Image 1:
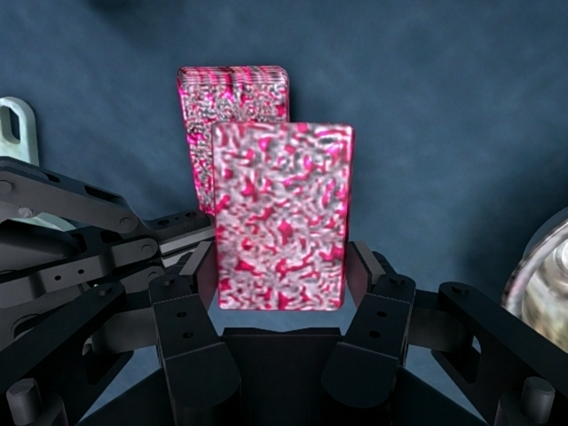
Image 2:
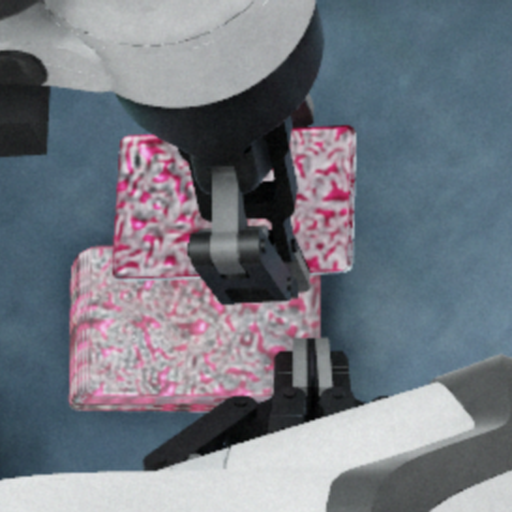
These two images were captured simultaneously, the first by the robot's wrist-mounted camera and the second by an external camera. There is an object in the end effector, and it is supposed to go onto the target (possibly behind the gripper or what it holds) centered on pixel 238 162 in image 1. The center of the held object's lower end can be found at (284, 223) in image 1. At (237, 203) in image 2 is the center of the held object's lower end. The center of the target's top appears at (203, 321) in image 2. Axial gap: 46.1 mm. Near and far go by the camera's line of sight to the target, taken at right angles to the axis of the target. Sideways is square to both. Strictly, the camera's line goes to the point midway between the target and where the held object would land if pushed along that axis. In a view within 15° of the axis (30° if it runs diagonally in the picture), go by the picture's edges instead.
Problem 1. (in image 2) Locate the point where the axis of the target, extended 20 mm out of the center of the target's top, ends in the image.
(203, 308)
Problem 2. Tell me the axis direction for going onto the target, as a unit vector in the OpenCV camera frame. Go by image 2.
[-0.08, 0.23, 0.97]
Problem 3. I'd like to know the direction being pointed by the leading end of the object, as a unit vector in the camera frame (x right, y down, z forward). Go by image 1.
[0.00, -0.28, 0.96]
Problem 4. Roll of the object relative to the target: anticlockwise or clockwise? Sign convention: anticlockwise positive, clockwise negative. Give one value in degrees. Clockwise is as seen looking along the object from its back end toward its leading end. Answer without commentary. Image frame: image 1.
-1
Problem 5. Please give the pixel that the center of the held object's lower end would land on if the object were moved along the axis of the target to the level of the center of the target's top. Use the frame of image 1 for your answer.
(296, 183)
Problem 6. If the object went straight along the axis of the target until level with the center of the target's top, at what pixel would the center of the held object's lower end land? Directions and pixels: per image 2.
(235, 236)
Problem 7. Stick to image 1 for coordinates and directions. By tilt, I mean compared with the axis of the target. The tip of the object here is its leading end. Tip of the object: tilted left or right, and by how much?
Left by 2°
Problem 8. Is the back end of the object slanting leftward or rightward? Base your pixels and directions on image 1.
It slants rightward.
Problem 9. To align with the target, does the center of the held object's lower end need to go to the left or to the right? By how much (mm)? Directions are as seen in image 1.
left, 35 mm
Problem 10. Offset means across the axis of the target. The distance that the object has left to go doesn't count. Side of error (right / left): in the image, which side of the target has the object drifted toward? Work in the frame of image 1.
Right
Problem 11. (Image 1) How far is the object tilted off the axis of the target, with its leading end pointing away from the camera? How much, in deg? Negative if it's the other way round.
15
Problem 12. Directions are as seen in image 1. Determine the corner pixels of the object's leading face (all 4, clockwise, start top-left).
(215, 124), (355, 125), (343, 307), (224, 306)
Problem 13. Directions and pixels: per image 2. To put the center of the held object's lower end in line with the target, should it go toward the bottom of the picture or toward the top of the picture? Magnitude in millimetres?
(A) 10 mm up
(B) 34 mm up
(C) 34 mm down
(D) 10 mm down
C
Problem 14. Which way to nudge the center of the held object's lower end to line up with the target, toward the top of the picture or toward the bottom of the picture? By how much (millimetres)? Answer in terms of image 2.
down, 34 mm
